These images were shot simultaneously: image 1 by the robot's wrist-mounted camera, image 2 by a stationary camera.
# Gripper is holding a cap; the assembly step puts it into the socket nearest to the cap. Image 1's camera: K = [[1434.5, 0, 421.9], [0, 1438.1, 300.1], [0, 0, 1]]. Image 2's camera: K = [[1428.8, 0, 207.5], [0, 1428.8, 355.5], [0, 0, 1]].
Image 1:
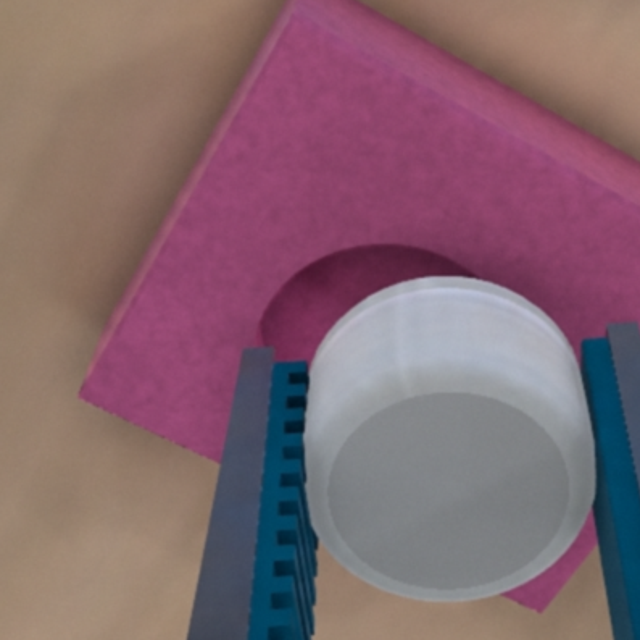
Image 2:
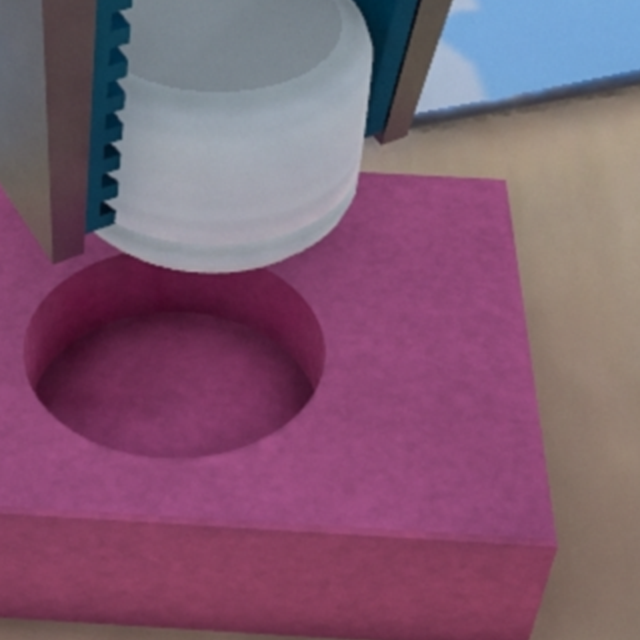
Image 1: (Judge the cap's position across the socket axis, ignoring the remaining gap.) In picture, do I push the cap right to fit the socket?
No
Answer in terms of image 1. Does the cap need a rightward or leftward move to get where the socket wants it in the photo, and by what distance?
Leftward, 7 mm
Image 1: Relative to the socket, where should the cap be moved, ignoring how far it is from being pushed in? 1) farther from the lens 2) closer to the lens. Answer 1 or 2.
1
